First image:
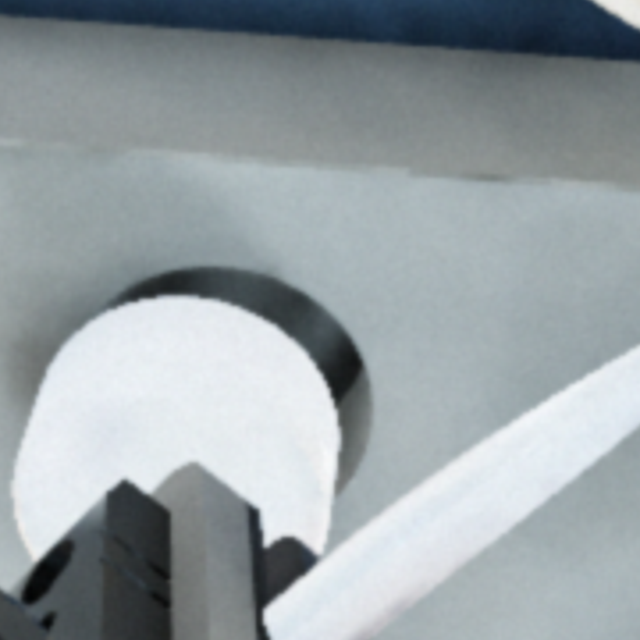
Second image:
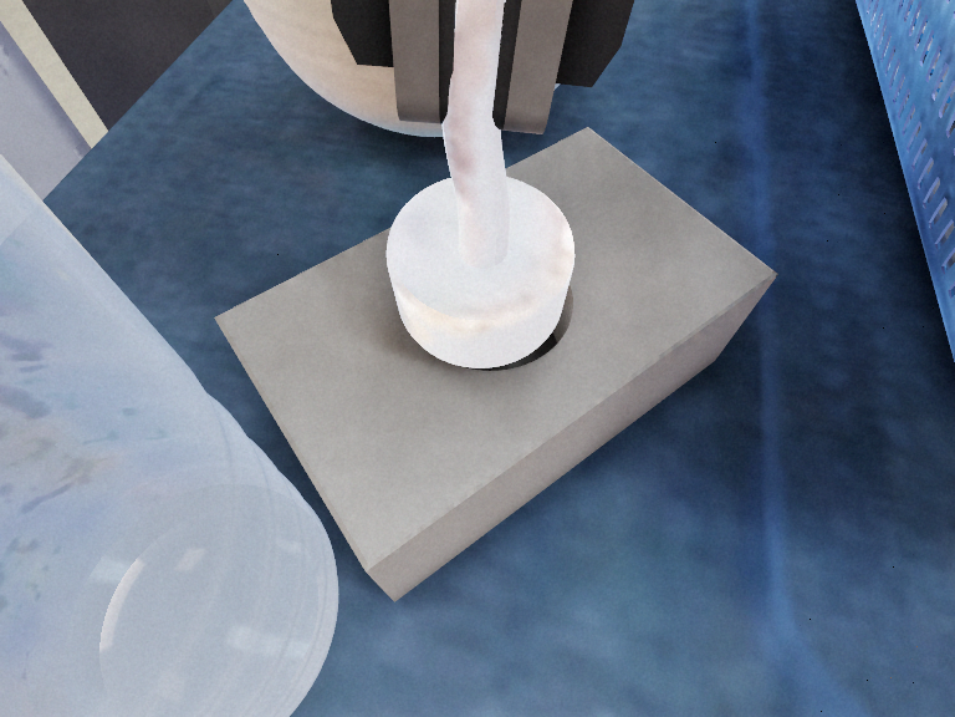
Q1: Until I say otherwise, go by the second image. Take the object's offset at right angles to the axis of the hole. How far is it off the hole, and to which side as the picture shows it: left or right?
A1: 2 mm to the left
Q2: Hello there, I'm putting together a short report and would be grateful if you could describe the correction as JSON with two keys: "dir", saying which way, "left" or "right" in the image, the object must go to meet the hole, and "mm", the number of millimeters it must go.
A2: {"dir": "right", "mm": 2}
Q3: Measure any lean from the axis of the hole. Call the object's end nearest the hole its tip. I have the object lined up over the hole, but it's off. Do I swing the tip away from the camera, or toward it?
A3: Toward the camera.
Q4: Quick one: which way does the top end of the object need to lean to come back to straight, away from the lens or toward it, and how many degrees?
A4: Away from the lens, 5°
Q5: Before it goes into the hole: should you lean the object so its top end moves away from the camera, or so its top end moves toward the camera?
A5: away
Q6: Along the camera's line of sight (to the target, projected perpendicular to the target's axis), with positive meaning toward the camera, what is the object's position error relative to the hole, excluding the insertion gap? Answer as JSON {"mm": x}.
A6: {"mm": 2}
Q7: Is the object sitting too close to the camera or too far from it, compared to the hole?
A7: Too close
